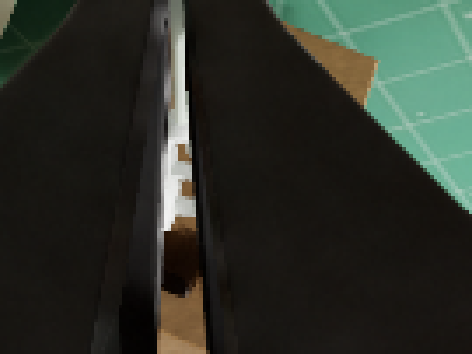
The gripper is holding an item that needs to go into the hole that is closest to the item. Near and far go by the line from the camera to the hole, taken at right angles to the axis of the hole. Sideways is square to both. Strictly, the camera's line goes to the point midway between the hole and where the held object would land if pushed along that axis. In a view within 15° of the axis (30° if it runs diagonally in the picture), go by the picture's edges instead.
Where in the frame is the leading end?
(192, 218)

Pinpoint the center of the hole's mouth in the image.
(169, 255)

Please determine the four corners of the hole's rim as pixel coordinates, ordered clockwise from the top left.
(151, 211), (216, 239), (188, 301), (120, 271)

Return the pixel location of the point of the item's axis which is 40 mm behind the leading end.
(175, 94)

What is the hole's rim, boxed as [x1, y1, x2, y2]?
[120, 211, 216, 301]

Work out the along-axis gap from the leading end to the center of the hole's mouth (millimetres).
5.1 mm

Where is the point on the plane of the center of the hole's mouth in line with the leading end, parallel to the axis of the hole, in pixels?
(186, 228)

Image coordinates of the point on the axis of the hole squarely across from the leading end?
(174, 245)

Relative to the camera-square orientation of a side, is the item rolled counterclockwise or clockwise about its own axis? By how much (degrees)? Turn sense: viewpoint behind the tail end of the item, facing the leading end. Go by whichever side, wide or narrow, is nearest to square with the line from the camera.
Clockwise, 18°

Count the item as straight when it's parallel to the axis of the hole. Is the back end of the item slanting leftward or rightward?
It slants leftward.

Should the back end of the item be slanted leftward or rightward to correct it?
It should be slanted rightward.

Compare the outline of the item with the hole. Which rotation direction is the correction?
Clockwise

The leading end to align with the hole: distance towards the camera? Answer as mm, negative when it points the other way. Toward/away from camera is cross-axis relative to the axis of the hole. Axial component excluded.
6.4

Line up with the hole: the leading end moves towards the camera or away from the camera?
Towards
